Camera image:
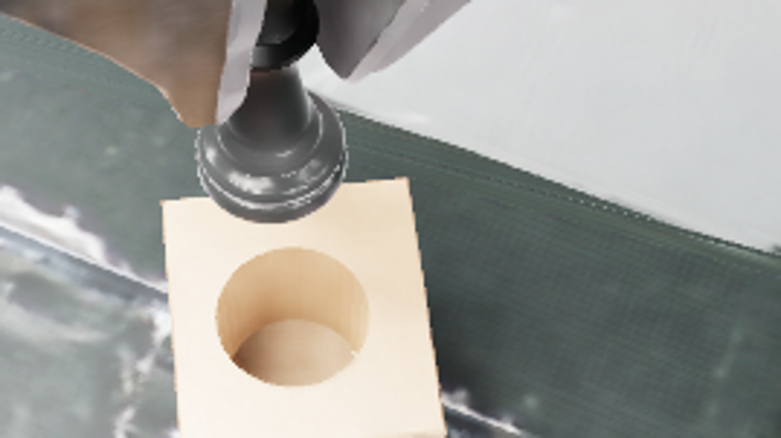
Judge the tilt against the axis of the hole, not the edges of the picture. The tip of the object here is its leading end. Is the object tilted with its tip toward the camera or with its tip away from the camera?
It's tilted 4° with its tip toward the camera.
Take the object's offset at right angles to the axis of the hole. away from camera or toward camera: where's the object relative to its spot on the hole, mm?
away from camera, 7.7 mm
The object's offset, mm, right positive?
-1.9 mm
